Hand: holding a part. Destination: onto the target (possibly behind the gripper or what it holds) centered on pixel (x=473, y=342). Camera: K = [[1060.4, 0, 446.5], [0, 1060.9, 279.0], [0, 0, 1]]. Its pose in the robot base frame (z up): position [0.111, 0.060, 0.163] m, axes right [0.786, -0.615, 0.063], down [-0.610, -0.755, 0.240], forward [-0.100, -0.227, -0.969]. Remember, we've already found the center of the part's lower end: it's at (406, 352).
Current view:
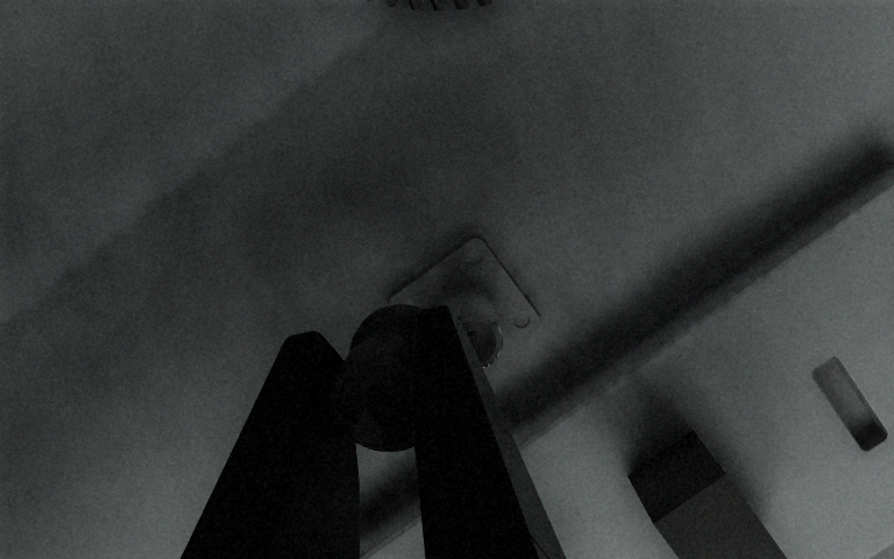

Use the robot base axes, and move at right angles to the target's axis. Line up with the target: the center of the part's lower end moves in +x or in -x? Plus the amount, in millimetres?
+x, 8 mm
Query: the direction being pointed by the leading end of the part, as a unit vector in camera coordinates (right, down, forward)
[0.17, -0.37, 0.92]
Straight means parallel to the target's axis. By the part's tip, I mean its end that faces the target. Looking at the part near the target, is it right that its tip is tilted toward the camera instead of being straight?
Yes
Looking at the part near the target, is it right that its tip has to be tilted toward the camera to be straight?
No
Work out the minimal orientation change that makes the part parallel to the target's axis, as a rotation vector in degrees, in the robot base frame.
[2, 15, 0]
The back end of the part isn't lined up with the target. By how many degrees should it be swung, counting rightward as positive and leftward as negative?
+14°
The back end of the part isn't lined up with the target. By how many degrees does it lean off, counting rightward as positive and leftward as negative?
-14°
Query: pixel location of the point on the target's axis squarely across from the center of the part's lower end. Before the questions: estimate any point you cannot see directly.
(475, 347)
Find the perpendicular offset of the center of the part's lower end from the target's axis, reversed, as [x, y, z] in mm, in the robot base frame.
[7.7, -5.3, 0.0]
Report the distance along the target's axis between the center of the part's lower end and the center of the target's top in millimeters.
2 mm
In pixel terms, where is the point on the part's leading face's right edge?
(459, 348)
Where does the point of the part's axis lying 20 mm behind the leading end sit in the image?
(372, 425)
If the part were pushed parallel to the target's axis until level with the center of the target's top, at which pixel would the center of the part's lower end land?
(406, 347)
